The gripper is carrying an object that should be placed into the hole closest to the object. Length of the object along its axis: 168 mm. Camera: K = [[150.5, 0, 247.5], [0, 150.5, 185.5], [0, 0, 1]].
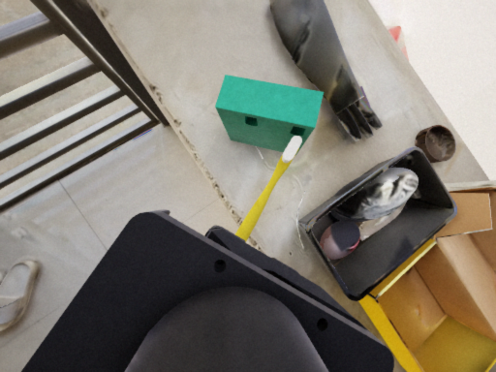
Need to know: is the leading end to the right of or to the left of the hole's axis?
right
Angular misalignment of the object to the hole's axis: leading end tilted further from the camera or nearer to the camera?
further
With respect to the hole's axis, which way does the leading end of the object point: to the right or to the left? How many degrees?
right, 14°
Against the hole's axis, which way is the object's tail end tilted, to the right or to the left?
left
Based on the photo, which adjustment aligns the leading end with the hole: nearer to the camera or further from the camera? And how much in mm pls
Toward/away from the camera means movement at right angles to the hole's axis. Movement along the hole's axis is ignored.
nearer, 1.8 mm
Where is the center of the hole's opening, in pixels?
(297, 131)
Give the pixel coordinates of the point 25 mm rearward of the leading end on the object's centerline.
(286, 158)
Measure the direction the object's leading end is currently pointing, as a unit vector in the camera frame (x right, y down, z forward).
[0.52, -0.84, 0.19]
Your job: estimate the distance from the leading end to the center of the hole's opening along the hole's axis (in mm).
7.6 mm
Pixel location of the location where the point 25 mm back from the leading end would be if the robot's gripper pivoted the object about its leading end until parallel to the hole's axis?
(292, 161)
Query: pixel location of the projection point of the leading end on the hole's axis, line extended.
(296, 138)
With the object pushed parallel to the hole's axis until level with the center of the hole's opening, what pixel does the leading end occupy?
(299, 132)
